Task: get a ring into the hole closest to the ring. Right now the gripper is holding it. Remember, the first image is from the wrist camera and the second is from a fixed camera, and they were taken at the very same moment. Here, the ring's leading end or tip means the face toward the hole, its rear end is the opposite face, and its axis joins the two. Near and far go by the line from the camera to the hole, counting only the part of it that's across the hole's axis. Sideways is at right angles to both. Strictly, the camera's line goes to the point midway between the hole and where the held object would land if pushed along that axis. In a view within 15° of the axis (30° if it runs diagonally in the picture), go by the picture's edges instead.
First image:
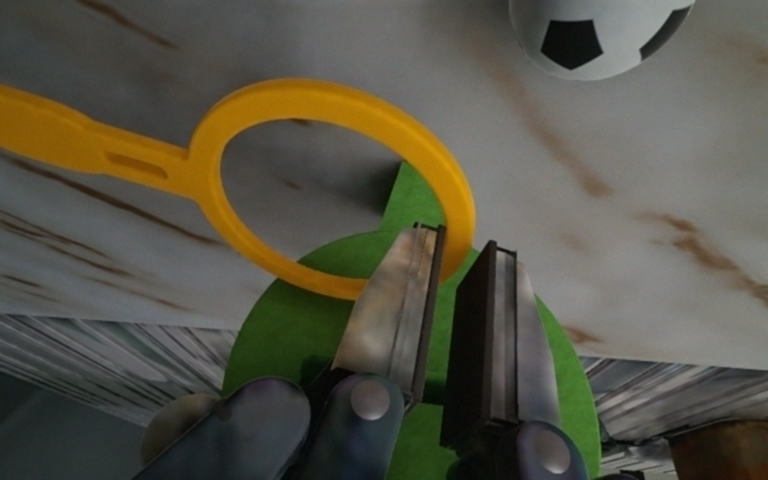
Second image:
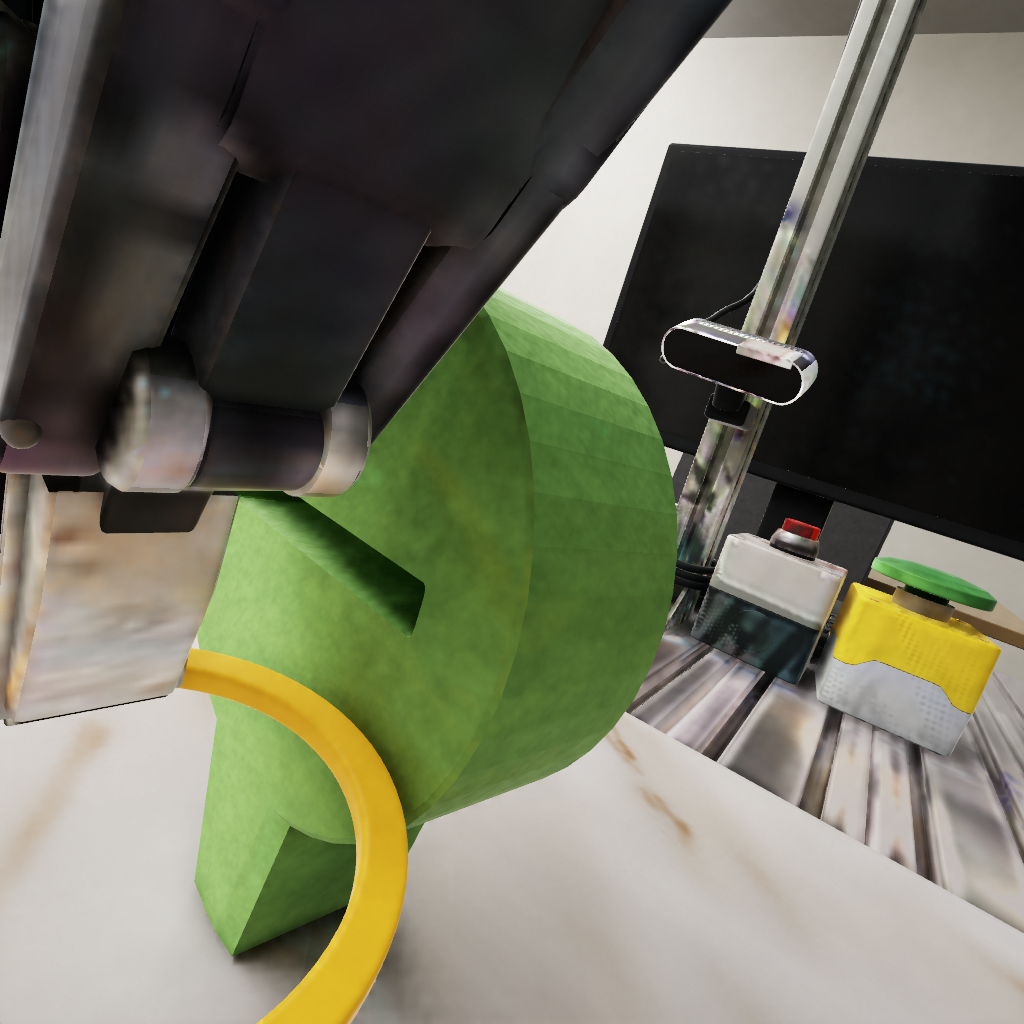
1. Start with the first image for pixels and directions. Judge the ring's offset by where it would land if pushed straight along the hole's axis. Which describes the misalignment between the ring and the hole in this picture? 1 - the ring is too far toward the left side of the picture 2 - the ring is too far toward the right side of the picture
1
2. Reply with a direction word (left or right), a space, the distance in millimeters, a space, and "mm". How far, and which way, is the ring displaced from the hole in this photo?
left 36 mm
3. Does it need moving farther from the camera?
No.
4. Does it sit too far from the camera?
Yes.
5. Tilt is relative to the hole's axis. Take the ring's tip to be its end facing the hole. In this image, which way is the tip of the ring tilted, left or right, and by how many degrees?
Right, 2 degrees
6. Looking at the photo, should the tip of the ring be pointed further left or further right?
It should be pointed further left.
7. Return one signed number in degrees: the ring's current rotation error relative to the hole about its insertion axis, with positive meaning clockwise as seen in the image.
8
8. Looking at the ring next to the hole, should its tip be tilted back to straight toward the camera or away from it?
Its tip should be tilted back away from the camera.
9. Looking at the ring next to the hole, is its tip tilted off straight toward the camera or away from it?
Its tip is tilted off toward the camera.
